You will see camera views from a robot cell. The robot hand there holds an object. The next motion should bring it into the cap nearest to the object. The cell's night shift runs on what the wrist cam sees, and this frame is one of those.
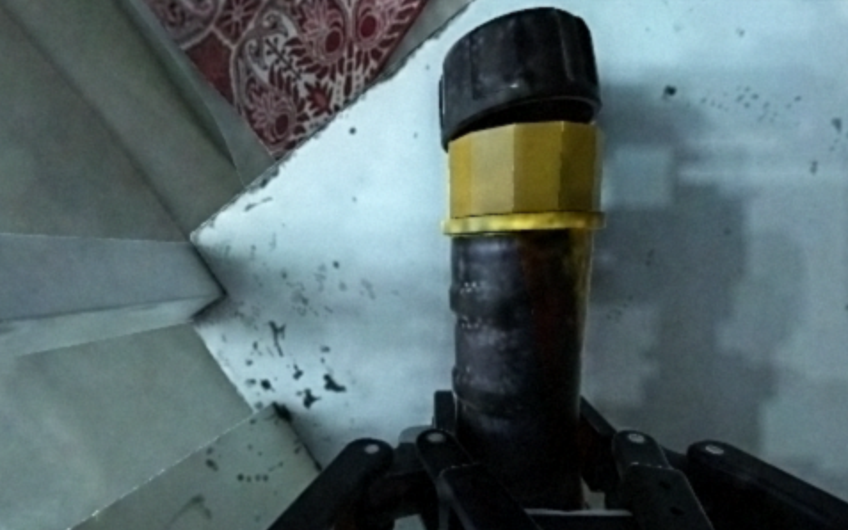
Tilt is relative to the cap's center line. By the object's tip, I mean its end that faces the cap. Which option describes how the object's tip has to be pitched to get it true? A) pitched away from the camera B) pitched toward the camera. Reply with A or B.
A
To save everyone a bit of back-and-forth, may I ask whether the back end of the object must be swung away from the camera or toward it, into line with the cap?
Toward
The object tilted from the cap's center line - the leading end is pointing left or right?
Right
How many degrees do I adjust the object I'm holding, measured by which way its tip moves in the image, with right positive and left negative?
-8°
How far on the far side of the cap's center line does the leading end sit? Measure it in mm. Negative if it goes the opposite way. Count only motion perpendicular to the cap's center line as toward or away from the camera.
-15
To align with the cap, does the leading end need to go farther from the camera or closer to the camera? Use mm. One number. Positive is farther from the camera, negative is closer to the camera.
15
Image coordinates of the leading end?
(521, 143)
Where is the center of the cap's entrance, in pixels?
(518, 133)
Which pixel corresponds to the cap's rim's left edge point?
(449, 150)
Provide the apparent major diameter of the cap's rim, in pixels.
149 px
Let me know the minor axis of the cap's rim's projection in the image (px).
47 px
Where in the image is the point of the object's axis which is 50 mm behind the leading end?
(518, 306)
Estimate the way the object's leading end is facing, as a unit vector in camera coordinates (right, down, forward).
[-0.04, -0.97, -0.25]
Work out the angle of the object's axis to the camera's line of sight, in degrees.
79 degrees
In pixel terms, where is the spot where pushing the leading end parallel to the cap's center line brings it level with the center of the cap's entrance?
(519, 116)
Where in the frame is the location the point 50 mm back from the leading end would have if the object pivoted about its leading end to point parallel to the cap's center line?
(539, 306)
